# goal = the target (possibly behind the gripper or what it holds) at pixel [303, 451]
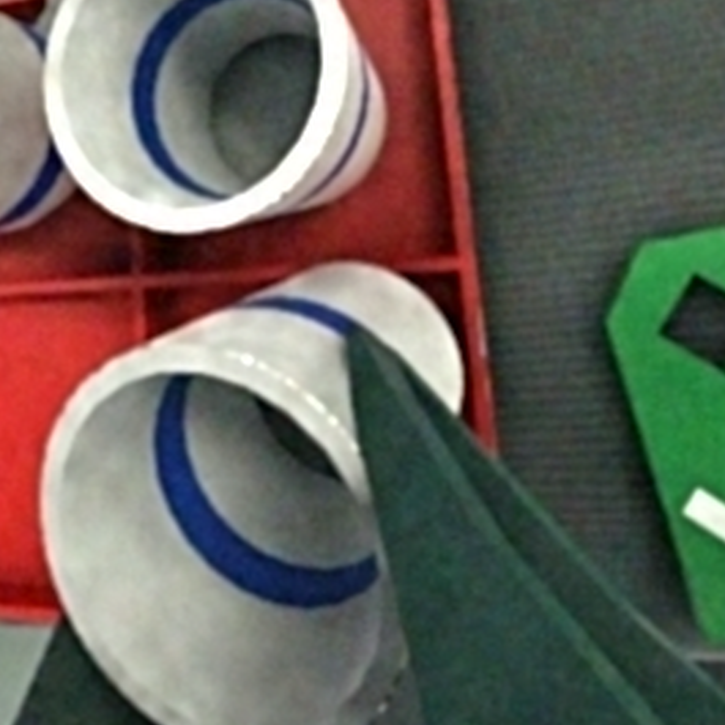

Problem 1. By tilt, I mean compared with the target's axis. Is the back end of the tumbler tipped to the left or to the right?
left
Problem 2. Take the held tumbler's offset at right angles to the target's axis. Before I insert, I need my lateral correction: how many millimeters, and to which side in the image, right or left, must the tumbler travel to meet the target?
12.9 mm, left
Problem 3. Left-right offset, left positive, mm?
-12.9 mm
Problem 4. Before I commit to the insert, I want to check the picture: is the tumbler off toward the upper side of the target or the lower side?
It's off toward the upper side in the picture.
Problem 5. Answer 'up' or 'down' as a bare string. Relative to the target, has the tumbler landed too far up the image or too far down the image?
up
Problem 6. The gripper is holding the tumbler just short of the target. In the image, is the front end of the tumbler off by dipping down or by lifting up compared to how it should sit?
up
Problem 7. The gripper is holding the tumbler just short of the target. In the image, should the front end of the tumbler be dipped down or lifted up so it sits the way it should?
down
